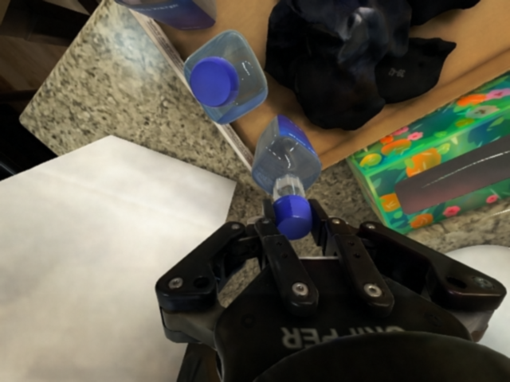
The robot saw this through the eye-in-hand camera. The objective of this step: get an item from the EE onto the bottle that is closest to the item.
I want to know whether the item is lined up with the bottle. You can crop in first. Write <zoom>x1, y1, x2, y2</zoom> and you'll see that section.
<zoom>220, 150, 320, 250</zoom>
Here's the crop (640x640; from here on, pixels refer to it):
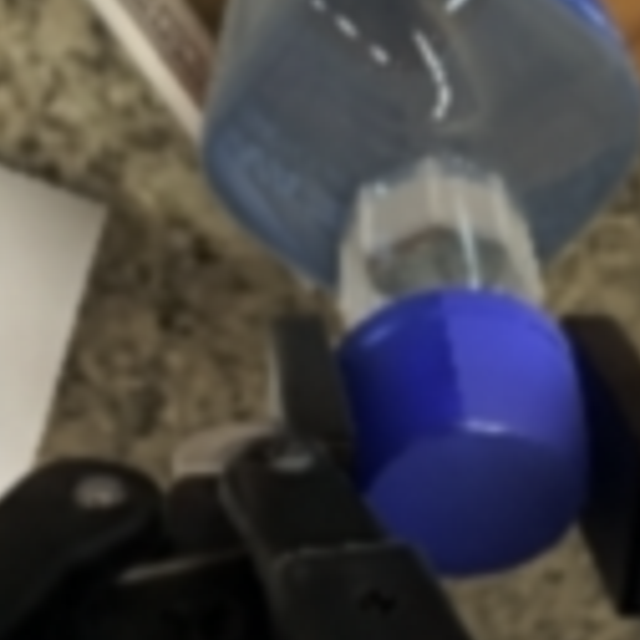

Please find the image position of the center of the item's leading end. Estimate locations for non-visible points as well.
[445, 379]

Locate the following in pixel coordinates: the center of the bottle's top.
[440, 303]

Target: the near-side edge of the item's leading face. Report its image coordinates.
[437, 284]

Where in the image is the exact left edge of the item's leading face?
[322, 396]

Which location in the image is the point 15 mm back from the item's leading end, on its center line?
[463, 466]

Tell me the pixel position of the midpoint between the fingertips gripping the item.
[436, 384]

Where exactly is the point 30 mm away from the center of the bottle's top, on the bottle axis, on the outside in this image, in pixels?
[455, 448]

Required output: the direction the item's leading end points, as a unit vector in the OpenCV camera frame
[-0.01, -0.62, 0.79]

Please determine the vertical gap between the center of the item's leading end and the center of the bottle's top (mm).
6.5

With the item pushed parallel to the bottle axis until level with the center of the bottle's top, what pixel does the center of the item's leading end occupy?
[442, 350]

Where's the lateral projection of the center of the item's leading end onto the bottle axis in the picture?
[443, 330]

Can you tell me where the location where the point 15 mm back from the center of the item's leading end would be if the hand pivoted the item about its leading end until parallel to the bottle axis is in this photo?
[453, 453]

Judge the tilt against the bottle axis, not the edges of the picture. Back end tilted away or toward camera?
away

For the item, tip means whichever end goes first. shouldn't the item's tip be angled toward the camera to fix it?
no

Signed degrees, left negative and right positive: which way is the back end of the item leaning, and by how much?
+4.0°

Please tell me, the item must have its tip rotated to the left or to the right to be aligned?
To the right.

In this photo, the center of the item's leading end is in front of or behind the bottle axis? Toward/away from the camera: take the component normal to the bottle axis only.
behind

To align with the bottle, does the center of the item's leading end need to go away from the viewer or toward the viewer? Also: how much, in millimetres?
7.4 mm toward
